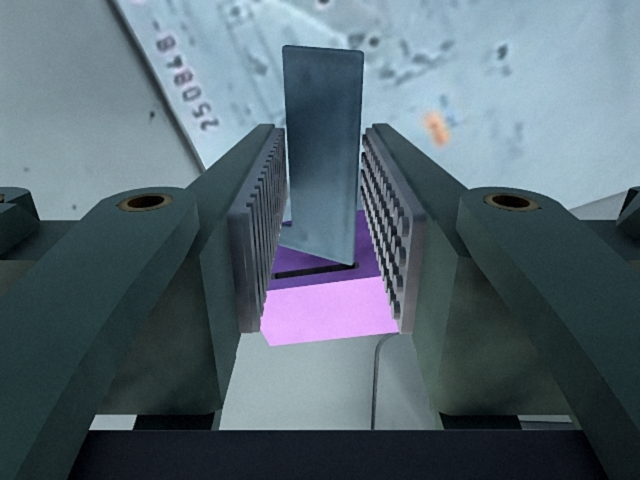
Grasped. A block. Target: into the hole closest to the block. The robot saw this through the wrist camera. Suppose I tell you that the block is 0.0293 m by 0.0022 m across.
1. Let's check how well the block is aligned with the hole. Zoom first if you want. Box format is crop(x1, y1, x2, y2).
crop(90, 10, 430, 350)
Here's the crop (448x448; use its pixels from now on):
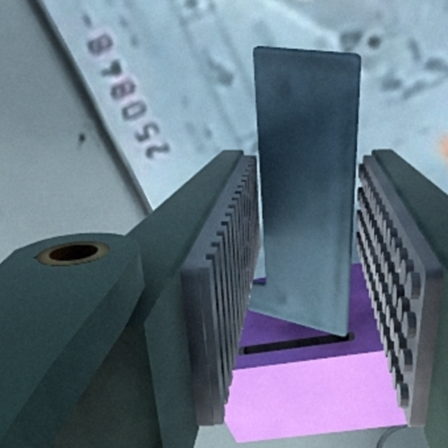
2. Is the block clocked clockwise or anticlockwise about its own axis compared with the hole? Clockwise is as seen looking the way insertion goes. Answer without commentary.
Clockwise
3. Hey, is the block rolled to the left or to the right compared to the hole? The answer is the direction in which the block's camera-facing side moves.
Left
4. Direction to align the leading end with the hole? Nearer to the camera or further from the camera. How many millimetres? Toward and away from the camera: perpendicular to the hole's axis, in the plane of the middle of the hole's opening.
Further, 2.3 mm
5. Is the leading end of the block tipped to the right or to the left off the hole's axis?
Left
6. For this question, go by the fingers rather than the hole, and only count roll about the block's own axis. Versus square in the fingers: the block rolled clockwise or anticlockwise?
Clockwise
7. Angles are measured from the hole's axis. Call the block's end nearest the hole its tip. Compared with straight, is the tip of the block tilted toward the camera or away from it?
The tip is tilted 10° toward the camera.
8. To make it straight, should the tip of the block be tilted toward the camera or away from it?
The tip should be tilted 10° away from the camera.
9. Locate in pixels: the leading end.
[295, 322]
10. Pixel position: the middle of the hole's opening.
[295, 343]
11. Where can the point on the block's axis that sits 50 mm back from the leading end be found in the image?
[301, 127]
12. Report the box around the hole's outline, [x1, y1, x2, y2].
[243, 332, 349, 354]
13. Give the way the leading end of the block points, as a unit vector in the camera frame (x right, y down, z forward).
[-0.03, 0.84, 0.55]
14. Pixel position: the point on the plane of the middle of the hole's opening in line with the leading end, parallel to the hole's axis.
[303, 347]
